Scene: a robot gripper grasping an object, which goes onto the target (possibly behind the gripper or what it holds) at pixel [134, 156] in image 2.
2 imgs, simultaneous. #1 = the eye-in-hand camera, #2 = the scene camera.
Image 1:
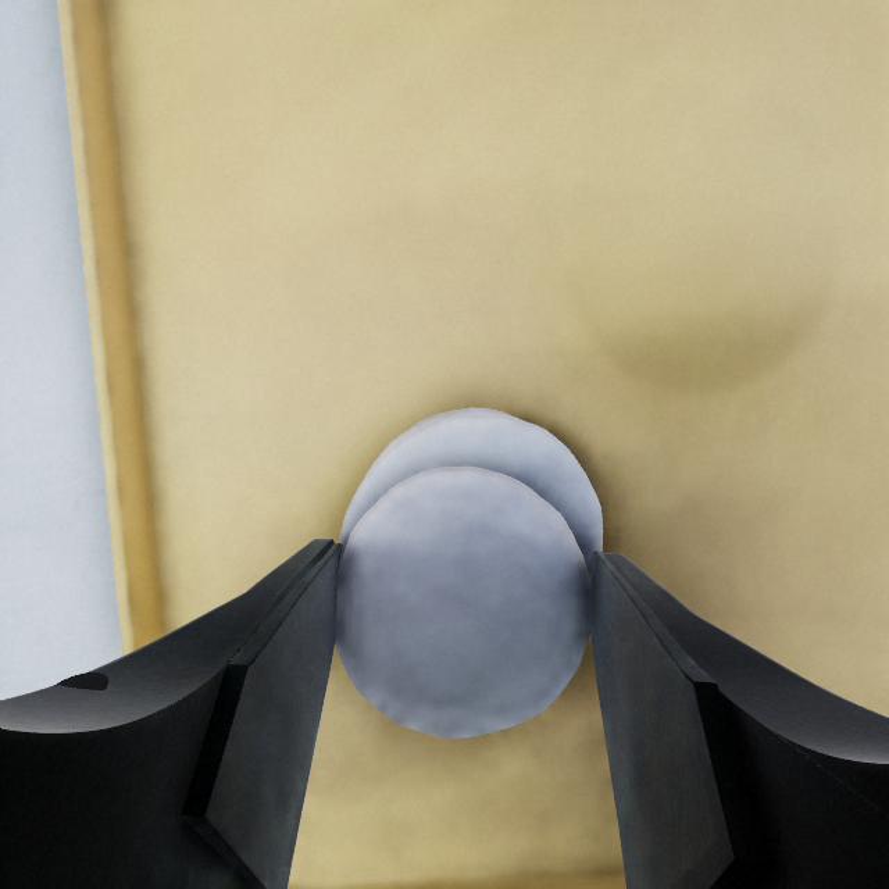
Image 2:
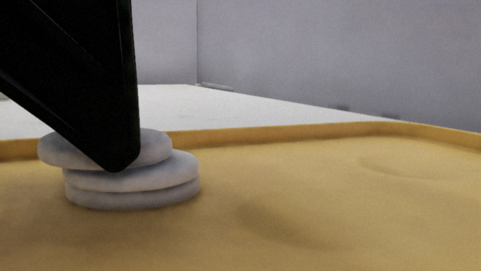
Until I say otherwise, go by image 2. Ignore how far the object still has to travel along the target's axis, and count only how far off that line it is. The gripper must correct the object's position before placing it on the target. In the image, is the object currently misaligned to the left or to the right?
To the left
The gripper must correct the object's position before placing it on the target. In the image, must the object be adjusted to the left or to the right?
To the right
